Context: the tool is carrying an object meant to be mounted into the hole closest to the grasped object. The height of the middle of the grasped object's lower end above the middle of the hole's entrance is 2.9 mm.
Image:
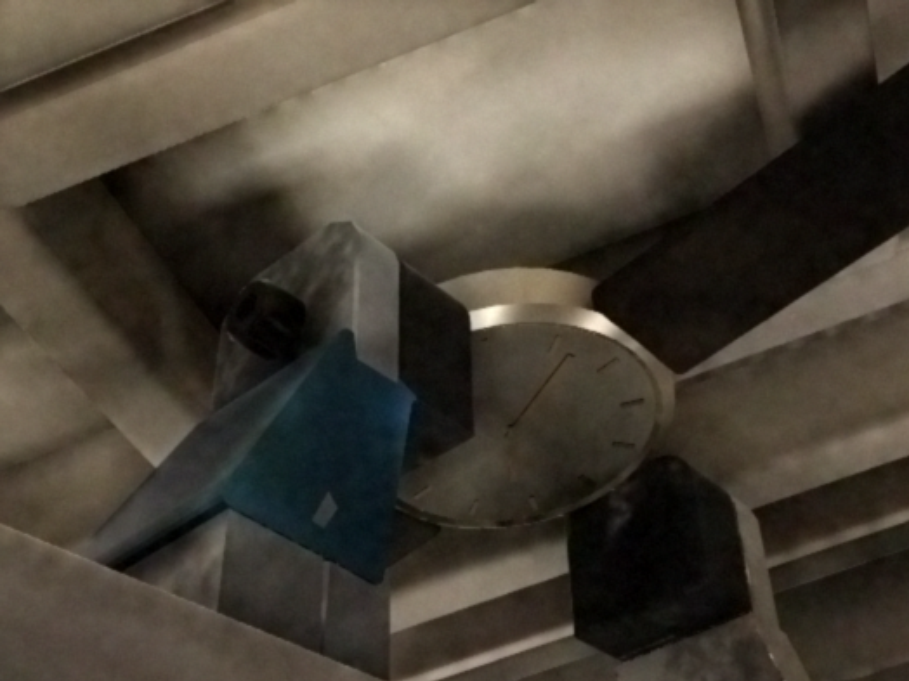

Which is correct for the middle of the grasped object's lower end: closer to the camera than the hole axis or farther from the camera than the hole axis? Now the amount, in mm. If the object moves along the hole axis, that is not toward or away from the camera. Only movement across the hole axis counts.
Farther, 16.5 mm
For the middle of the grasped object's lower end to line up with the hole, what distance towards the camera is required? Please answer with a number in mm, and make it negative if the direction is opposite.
16.5
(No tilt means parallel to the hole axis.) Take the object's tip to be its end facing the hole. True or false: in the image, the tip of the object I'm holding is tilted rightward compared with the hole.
True
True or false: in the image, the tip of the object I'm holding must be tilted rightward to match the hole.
False
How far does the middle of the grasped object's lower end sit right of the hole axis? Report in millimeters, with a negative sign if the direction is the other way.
0.6
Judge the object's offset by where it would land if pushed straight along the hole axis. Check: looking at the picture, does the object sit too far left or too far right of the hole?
Too far right
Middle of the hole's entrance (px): [465, 247]
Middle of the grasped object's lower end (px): [501, 378]
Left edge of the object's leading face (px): [346, 409]
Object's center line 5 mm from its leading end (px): [508, 412]
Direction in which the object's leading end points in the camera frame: [-0.17, -0.74, 0.65]
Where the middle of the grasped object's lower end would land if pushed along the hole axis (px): [497, 359]
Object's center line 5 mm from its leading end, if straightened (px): [509, 412]
